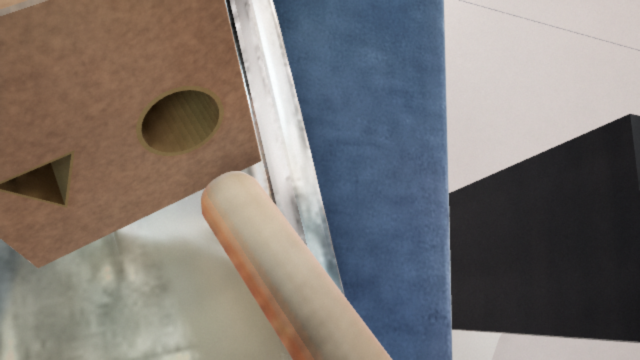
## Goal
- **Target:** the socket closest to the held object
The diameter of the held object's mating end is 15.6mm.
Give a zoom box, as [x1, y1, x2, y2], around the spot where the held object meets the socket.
[90, 30, 420, 360]
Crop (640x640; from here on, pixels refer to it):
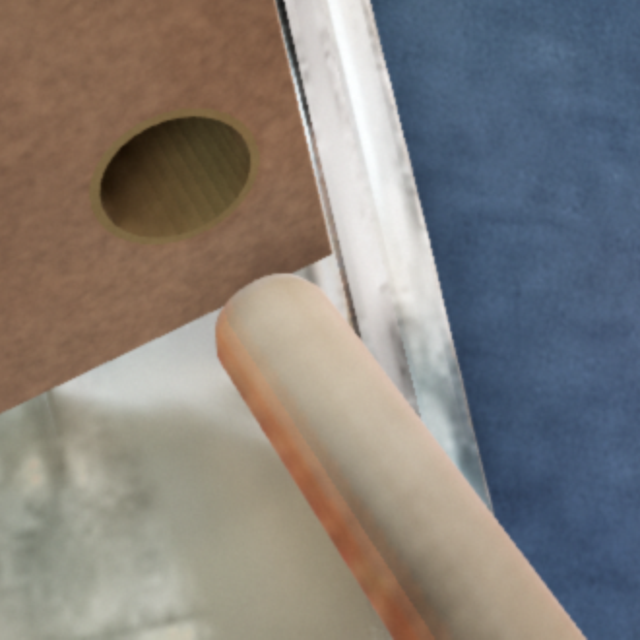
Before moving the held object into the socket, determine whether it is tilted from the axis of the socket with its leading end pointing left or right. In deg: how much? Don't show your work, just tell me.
3° left
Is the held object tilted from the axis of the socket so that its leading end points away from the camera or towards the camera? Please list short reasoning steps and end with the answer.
If it were straight, the held object would be seen about 54° from end-on
It's seen about 52° from end-on
Its rear end leans 54 - 52 = 2° towards the camera, so its leading end points away from the camera
So: away
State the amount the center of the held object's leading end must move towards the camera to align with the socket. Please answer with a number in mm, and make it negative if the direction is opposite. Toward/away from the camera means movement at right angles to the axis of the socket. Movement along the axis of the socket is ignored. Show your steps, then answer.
Leading end at [256, 303], socket at [178, 179]
Gap along the axis ≈ 23.6 mm
Pushed straight in, it lands at [188, 186]
Its miss has a component of 10.8 px away from the camera
Scale that way ≈ 5.1 px/mm
Offset = 10.8 / 5.1 = 2.1 mm
So: 2.1
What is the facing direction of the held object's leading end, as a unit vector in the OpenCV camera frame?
[-0.56, -0.65, 0.52]
